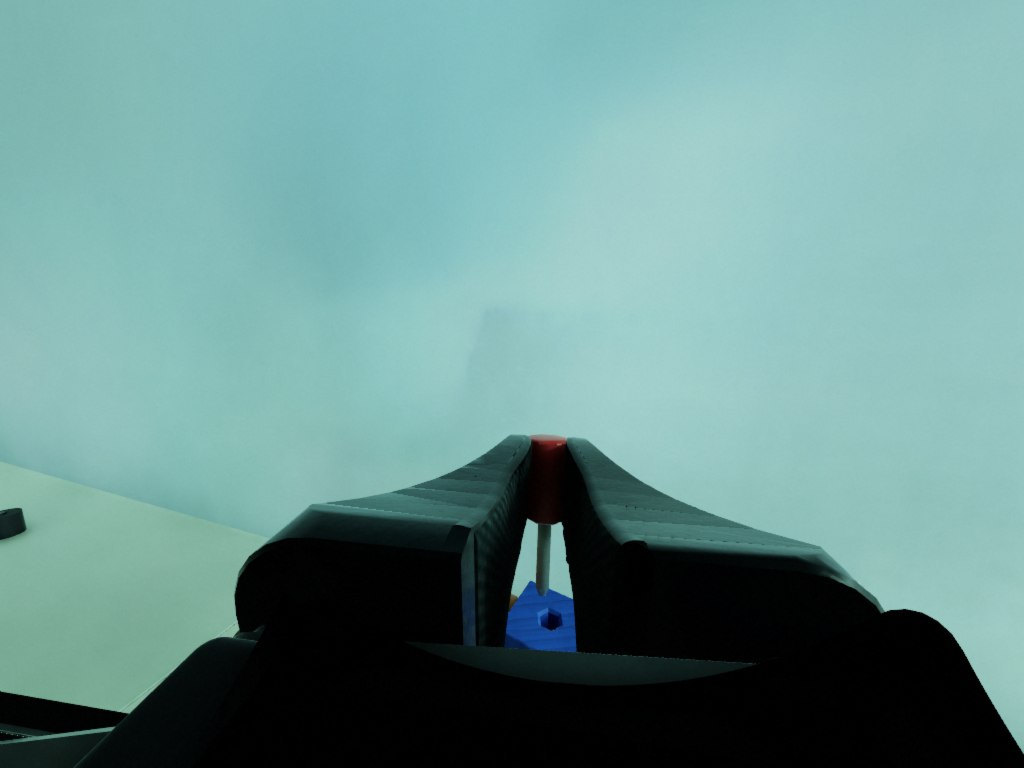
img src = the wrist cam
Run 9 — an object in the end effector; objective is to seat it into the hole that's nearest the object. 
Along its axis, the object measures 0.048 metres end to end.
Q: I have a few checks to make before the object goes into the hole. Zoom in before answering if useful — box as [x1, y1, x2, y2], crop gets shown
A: [450, 460, 650, 660]
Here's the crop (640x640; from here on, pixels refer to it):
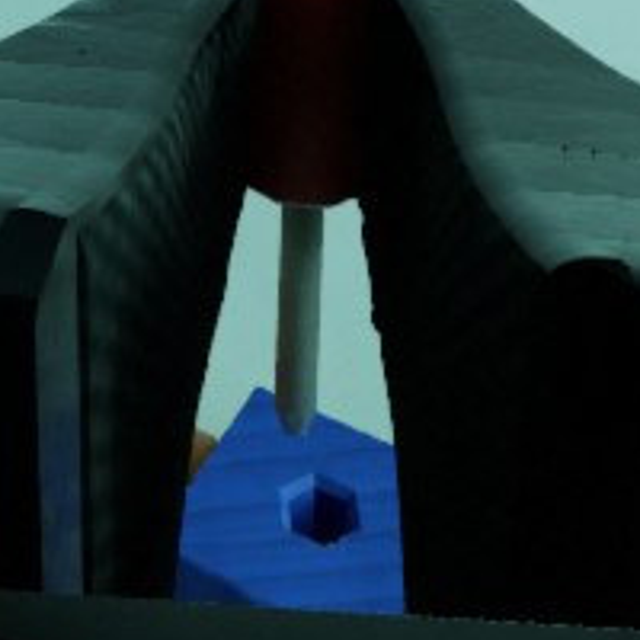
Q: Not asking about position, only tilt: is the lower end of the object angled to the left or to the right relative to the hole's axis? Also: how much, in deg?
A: 1° right
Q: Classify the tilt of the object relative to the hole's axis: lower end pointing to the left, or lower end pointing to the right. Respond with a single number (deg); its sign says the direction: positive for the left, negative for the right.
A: -1
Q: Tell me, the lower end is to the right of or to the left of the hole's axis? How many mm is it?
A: 3 mm left
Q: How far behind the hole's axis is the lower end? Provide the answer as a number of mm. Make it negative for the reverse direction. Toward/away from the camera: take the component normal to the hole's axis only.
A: 2
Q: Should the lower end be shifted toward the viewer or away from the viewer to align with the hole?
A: toward
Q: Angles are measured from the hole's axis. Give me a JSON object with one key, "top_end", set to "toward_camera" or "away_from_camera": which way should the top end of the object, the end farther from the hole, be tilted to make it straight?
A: {"top_end": "toward_camera"}
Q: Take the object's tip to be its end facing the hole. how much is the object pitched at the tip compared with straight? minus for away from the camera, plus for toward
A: +9°
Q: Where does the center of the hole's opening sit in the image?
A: [320, 508]
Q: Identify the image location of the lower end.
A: [294, 431]
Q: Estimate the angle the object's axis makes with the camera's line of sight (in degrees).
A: 57
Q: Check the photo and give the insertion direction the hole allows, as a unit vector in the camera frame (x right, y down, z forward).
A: [-0.03, 0.99, 0.16]
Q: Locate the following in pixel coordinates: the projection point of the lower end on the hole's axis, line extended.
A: [323, 449]
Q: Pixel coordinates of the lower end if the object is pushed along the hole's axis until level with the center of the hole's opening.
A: [291, 489]
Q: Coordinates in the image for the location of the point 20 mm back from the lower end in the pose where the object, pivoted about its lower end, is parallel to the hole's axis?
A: [303, 240]
